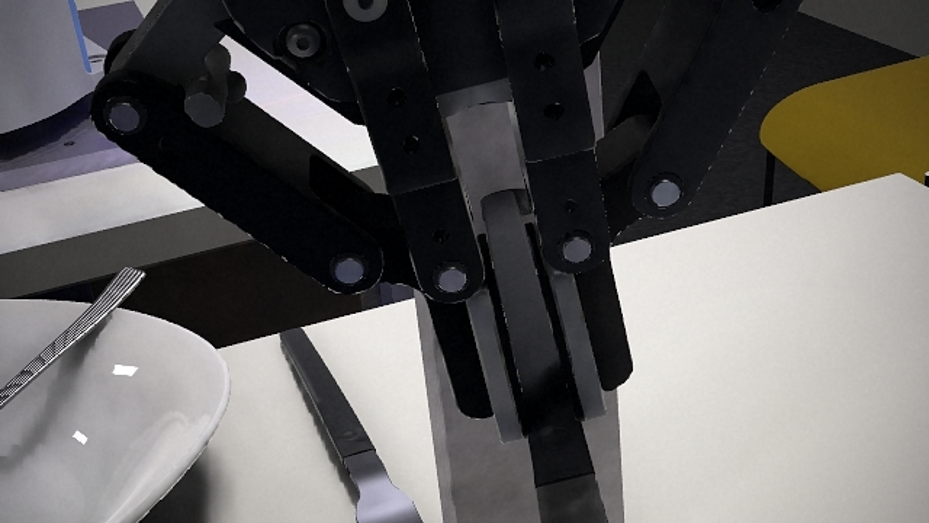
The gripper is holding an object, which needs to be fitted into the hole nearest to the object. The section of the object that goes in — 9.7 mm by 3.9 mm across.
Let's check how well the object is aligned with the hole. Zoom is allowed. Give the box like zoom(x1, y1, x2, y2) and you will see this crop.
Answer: zoom(400, 120, 560, 280)
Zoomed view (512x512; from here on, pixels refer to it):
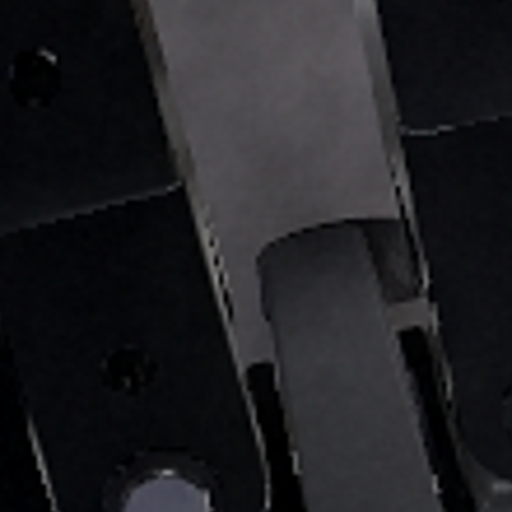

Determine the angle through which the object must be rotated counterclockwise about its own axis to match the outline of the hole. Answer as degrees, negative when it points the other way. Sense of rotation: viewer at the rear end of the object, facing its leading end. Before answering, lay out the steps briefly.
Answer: Across its leading end, its midline runs from (261, 257) to (361, 231)
Matched to the hole, that would run from (259, 249) to (363, 238)
So it's rolled about 9° counterclockwise
=> -9

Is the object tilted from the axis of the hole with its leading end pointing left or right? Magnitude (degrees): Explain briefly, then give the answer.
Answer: Leading end at (311, 244)
30 mm back along its center line: (356, 439)
If it were straight, that would be at (409, 389)
The difference has a component of 50.2 px left
At about 12.88 px/mm, that's 50.2 / 12.88 = 3.9 mm
Its rear end leans asin(3.9 / 30) = 7° that way, so its leading end points right
=> right, 7°

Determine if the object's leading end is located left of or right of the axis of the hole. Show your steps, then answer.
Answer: Leading end at (311, 244), hole at (342, 266)
Gap along the axis ≈ 2.3 mm
Pushed straight in, it lands at (304, 233)
Its miss has a component of 38.2 px left
Scale that way ≈ 11.84 px/mm
Offset = 38.2 / 11.84 = 3.2 mm
=> left

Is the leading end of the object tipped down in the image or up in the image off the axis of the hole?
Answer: up

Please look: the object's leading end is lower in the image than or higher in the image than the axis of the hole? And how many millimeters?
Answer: higher, 3.2 mm
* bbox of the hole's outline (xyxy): [258, 216, 425, 325]
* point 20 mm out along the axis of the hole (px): (406, 361)
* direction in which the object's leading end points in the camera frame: [-0.09, -0.53, 0.84]
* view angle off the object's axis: 30°
